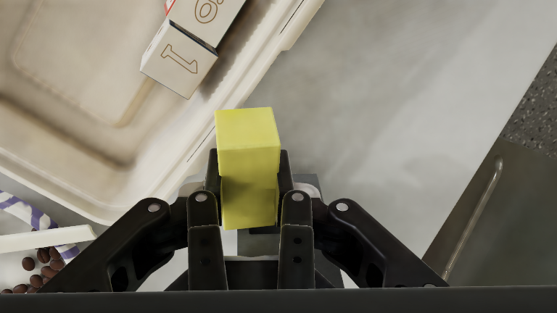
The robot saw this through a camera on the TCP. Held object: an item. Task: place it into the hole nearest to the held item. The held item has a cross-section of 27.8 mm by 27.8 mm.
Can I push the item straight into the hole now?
No. Swing the item's tail end 7° further from the camera, pivoting on its leading end. Roll it 5° clockwise, as seen from its tail end. Shift the item 15.5 mm to the right and 1.4 mm nearer to the camera. Then slide it straight in.
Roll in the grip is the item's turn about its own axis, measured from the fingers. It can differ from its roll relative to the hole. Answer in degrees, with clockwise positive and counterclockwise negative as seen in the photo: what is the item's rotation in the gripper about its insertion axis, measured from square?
-6°
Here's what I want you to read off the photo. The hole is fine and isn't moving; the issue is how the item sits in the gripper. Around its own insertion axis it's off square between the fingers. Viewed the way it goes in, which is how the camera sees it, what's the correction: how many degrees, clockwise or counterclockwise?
6 degrees clockwise
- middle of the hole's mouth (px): (274, 214)
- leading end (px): (247, 208)
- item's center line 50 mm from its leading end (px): (246, 143)
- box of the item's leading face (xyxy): [220, 187, 275, 231]
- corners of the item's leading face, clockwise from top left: (220, 191), (268, 187), (275, 226), (223, 231)
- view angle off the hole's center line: 44°
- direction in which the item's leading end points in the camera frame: [-0.05, 0.71, 0.70]
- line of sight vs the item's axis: 38°
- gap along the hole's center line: 2.5 mm
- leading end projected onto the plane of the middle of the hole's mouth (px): (247, 211)
